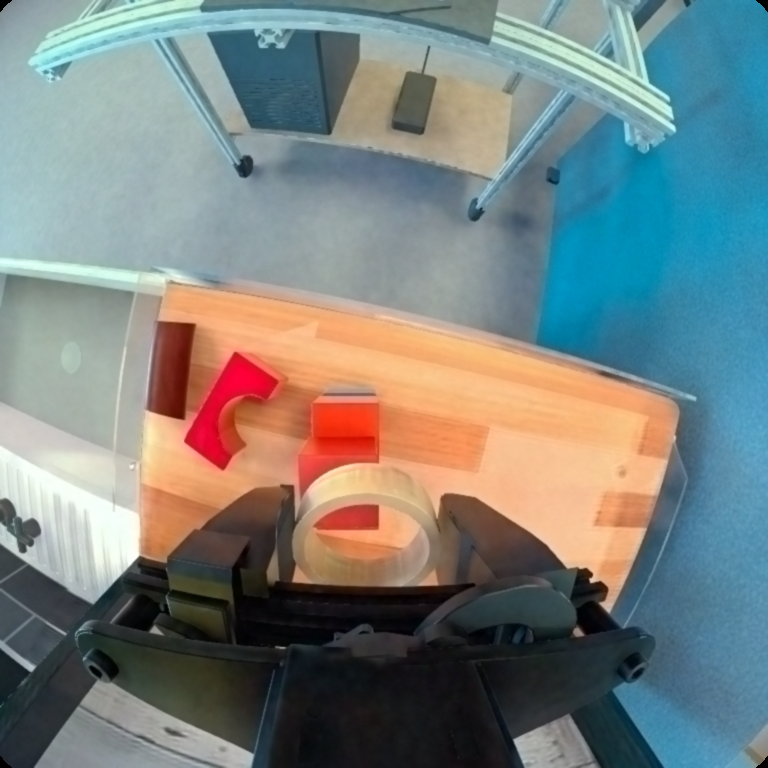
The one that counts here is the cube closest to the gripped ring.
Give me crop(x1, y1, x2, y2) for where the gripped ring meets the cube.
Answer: crop(250, 360, 510, 620)
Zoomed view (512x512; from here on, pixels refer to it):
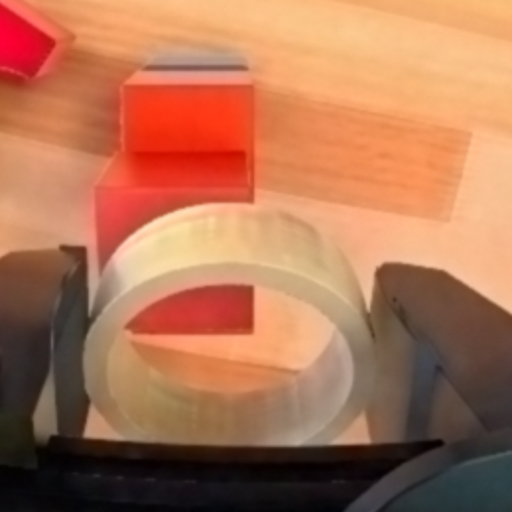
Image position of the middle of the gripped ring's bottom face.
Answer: (229, 315)
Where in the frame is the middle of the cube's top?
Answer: (174, 262)
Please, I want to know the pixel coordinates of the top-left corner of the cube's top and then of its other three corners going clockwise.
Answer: (91, 186), (252, 185), (254, 332), (101, 332)
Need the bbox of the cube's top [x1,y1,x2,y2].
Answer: [91, 185, 254, 332]
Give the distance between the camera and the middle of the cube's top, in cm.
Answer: 13.7 cm
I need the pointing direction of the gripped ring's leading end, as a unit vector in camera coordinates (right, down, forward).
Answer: [-0.05, -0.30, 0.95]
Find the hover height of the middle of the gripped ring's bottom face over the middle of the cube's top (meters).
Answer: 0.025
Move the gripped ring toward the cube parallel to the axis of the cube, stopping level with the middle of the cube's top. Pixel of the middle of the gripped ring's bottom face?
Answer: (227, 260)
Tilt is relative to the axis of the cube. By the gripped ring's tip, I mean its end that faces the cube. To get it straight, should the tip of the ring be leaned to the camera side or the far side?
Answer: Lean it 14° to the far side.
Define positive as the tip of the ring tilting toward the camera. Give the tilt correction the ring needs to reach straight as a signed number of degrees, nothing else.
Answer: -14
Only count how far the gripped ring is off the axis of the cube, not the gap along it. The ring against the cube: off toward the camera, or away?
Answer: toward the camera
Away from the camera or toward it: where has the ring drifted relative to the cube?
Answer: Toward it
